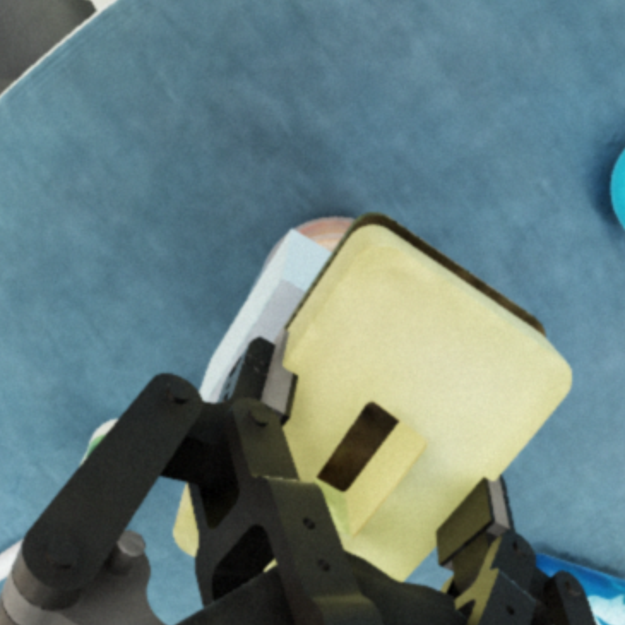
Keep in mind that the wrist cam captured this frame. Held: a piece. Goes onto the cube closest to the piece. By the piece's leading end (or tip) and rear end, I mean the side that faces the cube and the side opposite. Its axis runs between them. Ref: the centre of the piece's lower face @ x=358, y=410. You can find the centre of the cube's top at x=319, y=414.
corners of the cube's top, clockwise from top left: x=281, y=276, x=463, y=382, x=350, y=526, x=180, y=441
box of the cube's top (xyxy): [180, 276, 463, 526]
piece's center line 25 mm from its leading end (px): x=364, y=454
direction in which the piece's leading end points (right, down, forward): [-0.03, -0.33, 0.94]
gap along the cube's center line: 1.70 cm
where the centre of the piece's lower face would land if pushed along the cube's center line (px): x=355, y=385
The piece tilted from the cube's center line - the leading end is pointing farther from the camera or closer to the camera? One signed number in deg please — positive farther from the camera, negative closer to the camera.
0
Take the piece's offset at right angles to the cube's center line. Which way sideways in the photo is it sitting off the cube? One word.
right
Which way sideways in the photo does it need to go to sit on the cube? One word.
left
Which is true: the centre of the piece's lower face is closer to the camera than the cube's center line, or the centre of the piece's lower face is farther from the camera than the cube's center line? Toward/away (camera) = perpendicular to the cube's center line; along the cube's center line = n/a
closer
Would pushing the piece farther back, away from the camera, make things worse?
No
